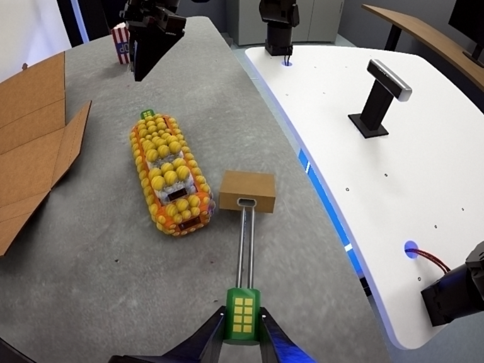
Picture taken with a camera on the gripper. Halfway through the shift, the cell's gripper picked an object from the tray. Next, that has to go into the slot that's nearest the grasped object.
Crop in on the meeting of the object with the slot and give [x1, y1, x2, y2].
[190, 170, 290, 270]
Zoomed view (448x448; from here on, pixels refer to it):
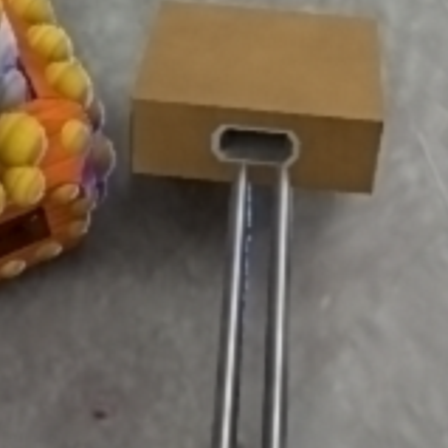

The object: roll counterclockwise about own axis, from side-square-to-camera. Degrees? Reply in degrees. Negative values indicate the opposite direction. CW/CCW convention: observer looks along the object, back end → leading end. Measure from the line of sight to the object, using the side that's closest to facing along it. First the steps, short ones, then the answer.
Across its leading end, its midline runs from [236, 164] to [288, 167]
Square to the camera, that would run from [236, 165] to [288, 167]
So it's rolled about 1° clockwise
Answer: -1

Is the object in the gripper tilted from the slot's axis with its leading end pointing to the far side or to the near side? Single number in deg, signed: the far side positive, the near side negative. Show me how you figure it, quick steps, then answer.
Leading end at [262, 166]
50 mm back along its center line: [252, 377]
If it were straight, that would be at [243, 342]
The difference has a component of 36.5 px to the far side
At about 4.27 px/mm, that's 36.5 / 4.27 = 8.5 mm
Its back end leans asin(8.5 / 50) = 10° that way, so its leading end points to the near side
Answer: -10

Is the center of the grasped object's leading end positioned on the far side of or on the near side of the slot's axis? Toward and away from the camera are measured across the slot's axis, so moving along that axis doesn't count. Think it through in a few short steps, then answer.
Leading end at [262, 166], slot at [255, 146]
Gap along the axis ≈ 12.8 mm
Pushed straight in, it lands at [266, 131]
Its miss has a component of 15.9 px to the near side
Scale that way ≈ 4.0 px/mm
Offset = 15.9 / 4.0 = 4.0 mm
Answer: Near side

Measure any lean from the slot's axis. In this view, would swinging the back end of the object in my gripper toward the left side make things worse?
No

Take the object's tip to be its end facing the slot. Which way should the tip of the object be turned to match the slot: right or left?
Right
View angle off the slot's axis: 34°
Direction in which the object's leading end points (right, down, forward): [0.05, -0.63, 0.78]
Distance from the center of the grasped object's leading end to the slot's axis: 4.4 mm
